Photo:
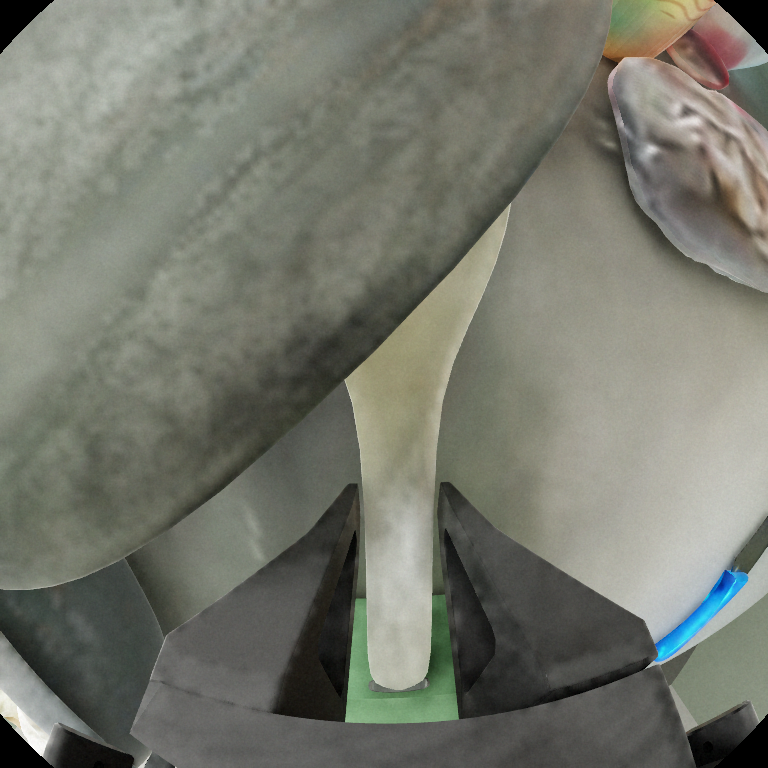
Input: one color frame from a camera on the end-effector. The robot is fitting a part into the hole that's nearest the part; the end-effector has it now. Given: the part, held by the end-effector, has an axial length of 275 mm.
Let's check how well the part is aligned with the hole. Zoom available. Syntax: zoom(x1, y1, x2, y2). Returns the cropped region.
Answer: zoom(300, 560, 470, 730)
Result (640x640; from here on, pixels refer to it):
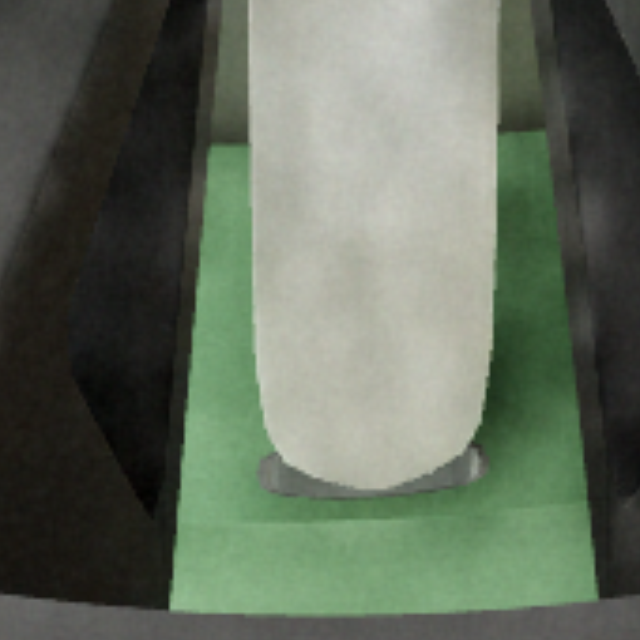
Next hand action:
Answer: Shift the part 2 mm away from the camera. Then slide it straight in.
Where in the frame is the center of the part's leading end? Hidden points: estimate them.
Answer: [373, 465]
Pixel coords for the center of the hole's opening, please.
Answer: [373, 468]
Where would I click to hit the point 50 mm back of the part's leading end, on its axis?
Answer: [374, 218]
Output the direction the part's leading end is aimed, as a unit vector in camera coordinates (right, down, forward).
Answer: [0.02, 0.99, 0.15]
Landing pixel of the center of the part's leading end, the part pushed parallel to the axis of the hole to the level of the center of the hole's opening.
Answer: [373, 477]
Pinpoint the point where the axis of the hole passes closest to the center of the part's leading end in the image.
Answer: [373, 455]
